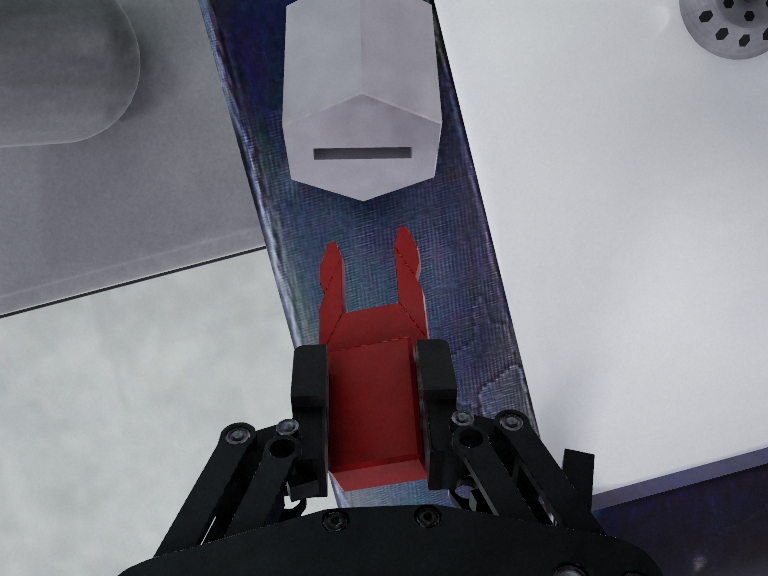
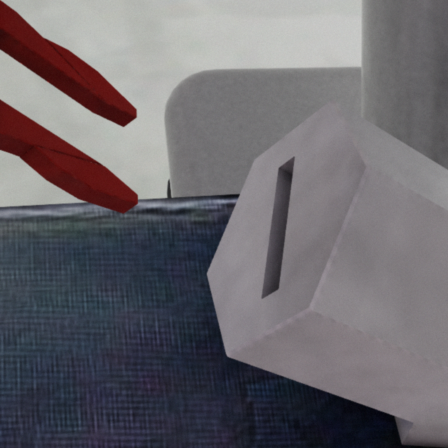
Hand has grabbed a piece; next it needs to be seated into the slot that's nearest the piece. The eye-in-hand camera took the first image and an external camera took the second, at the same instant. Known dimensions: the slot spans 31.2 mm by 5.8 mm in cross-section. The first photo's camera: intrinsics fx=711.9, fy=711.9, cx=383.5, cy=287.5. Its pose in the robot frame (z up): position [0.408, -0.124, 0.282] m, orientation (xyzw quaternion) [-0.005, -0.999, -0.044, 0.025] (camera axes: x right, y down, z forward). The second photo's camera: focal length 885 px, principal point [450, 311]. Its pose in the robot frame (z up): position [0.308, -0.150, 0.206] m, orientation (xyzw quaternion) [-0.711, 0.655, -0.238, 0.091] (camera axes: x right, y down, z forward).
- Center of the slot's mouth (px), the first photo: [362, 153]
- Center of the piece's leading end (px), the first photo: [368, 238]
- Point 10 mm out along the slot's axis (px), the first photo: [363, 179]
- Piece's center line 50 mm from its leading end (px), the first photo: [375, 379]
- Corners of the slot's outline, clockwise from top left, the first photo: [312, 148], [412, 146], [411, 158], [313, 159]
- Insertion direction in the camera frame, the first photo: [-0.03, -0.89, 0.45]
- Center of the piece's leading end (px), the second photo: [130, 159]
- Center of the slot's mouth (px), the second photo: [278, 225]
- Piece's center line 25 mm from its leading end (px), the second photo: [2, 74]
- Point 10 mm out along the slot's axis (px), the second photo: [235, 204]
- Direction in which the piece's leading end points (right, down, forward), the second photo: [0.52, 0.40, 0.76]
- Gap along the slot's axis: 31.0 mm
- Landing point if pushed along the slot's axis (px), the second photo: [277, 229]
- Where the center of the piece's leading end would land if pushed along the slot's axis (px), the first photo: [365, 153]

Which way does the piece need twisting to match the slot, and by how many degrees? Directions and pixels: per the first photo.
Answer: Clockwise, 15°

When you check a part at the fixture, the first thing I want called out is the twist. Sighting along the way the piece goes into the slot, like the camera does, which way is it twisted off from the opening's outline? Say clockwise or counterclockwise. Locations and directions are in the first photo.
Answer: counterclockwise

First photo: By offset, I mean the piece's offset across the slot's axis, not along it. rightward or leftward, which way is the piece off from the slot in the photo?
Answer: rightward

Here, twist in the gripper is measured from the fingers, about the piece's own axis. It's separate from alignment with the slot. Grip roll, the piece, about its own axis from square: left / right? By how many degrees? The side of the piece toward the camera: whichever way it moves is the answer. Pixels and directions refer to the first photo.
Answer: Left, 15 deg

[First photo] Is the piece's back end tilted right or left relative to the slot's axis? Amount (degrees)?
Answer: Right, 1 deg

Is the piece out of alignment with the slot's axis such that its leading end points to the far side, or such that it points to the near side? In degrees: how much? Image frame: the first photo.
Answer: Far side, 14 deg
